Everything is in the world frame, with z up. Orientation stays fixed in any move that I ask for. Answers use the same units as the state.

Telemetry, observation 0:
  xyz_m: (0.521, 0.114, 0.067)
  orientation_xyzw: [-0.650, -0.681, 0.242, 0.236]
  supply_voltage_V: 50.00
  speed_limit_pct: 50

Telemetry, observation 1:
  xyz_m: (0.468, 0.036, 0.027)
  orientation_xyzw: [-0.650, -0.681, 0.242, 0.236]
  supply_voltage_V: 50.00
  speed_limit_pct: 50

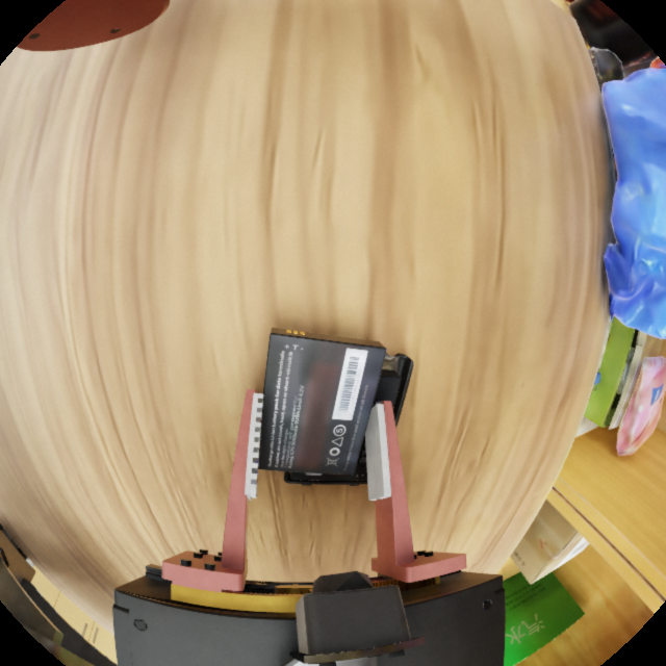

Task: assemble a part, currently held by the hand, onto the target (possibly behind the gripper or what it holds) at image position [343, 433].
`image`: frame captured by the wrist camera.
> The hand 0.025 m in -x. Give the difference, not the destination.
(-0.025, 0.000, 0.000)

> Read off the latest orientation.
[-0.650, -0.681, 0.242, 0.236]
